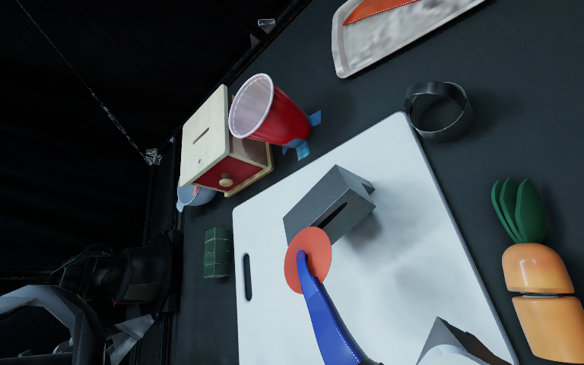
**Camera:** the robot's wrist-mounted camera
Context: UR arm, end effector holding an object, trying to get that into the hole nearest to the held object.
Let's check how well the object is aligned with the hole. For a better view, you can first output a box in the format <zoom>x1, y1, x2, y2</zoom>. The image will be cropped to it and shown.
<zoom>200, 135, 430, 365</zoom>
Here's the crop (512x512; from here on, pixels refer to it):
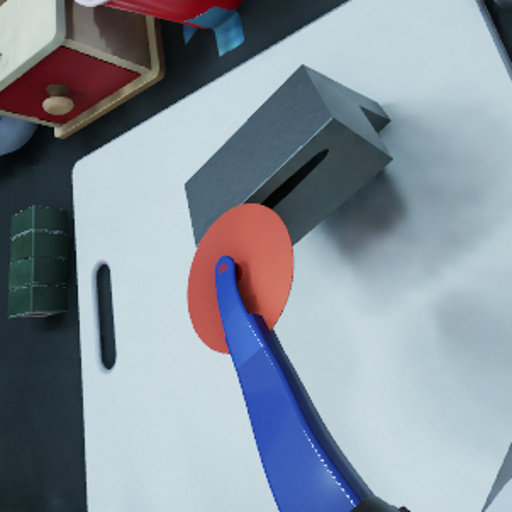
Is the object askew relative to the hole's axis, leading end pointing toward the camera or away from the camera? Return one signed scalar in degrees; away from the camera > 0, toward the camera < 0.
1
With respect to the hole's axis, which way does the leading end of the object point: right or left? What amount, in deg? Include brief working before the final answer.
Leading end at [211, 226]
50 mm back along its center line: [256, 311]
If it were straight, that would be at [232, 322]
The difference has a component of 25.5 px right
At about 2.6 px/mm, that's 25.5 / 2.6 = 9.8 mm
Its tail end leans asin(9.8 / 50) = 11° that way, so its leading end points left
So: Left, 11°
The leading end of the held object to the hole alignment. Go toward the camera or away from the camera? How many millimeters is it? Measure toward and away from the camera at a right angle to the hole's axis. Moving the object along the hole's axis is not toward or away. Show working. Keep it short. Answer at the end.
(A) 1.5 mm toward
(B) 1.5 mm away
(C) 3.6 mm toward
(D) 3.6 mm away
Leading end at [211, 226], hole at [278, 194]
Gap along the axis ≈ 3.5 mm
Pushed straight in, it lands at [210, 220]
Its miss has a component of 5.5 px away from the camera
Scale that way ≈ 1.53 px/mm
Offset = 5.5 / 1.53 = 3.6 mm
So: C
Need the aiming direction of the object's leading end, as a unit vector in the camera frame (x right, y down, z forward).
[-0.34, -0.49, 0.80]
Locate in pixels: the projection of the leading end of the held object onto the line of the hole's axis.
[280, 200]
